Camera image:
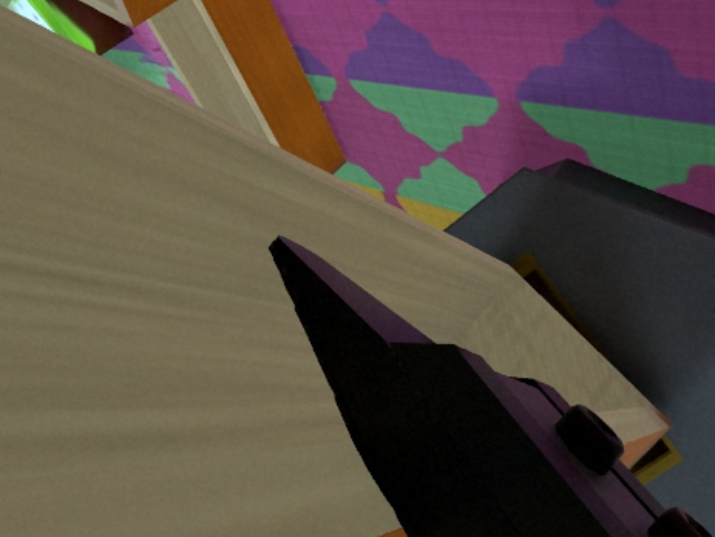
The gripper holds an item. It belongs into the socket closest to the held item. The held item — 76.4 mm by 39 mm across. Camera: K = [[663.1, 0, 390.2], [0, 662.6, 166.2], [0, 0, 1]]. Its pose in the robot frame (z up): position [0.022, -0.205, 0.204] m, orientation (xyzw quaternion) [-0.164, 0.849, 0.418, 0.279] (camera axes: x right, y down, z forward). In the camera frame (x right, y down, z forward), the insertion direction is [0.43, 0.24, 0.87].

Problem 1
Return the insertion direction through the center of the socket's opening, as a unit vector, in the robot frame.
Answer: [-0.17, 0.82, -0.54]

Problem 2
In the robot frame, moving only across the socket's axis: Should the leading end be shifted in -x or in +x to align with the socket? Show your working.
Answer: Move right ≈ 0.1 mm, along [-0.80, -0.44, -0.42]
Move down in the image ≈ 1.7 mm, along [-0.58, 0.36, 0.73]
x: 0.1 × -0.8 + 1.7 × -0.58 = -1.1 mm
Answer: -x

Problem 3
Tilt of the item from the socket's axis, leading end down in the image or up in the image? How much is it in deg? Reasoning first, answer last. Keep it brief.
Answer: Leading end at (546, 377)
50 mm back along its center line: (501, 374)
If it were straight, that would be at (508, 383)
The difference has a component of 9.3 px up in the image
At about 3.6 px/mm, that's 9.3 / 3.6 = 2.6 mm
Its rear end leans asin(2.6 / 50) = 3° that way, so its leading end points down in the image
Answer: Down, 3 degrees

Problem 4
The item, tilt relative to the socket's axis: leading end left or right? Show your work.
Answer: Leading end at (546, 377)
50 mm back along its center line: (501, 374)
If it were straight, that would be at (508, 383)
The difference has a component of 7.4 px left
At about 3.35 px/mm, that's 7.4 / 3.35 = 2.2 mm
Its rear end leans asin(2.2 / 50) = 3° that way, so its leading end points right
Answer: Right

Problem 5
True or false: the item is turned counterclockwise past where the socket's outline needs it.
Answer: True

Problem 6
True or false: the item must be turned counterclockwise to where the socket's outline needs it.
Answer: False
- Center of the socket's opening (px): (549, 382)
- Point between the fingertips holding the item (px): (192, 357)
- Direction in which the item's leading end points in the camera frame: [0.47, 0.29, 0.84]

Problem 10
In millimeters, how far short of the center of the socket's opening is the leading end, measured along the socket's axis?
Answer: Hard to tell from nearly end-on: roughly 0 to 15 mm. A look from the side would settle it.
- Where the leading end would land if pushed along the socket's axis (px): (549, 377)
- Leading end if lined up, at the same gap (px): (547, 382)
